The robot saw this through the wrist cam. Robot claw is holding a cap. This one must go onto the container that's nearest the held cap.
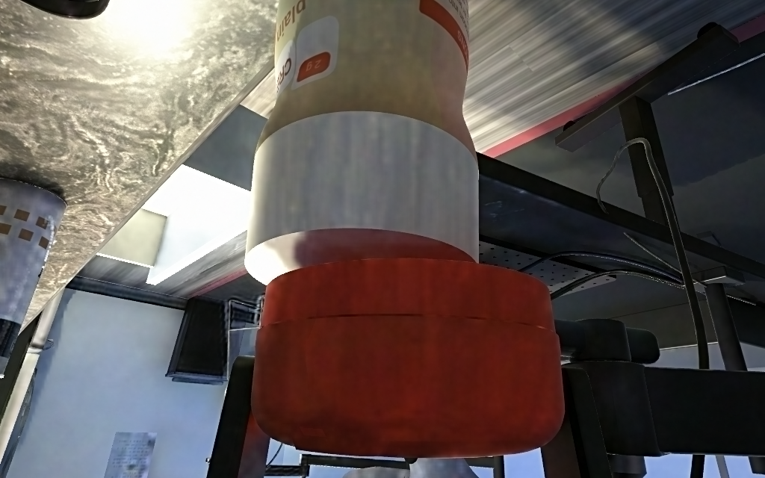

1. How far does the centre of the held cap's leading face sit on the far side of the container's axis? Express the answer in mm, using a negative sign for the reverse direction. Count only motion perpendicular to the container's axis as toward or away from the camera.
-6.2
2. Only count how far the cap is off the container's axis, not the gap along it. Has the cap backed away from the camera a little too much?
No
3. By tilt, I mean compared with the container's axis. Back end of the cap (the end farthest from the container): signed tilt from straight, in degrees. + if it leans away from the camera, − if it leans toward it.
3.8°
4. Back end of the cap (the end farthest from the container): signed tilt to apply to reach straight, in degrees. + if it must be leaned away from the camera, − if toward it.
-3.8°
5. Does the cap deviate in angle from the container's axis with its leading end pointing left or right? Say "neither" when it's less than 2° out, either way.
neither
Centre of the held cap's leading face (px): x=405, y=297
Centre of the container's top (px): x=362, y=277
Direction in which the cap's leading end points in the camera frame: [0.02, -0.94, 0.34]
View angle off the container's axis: 71.6°
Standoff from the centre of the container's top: 7.4 mm
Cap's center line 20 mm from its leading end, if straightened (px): x=404, y=376
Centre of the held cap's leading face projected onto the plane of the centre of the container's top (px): x=405, y=271
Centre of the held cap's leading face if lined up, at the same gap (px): x=361, y=302
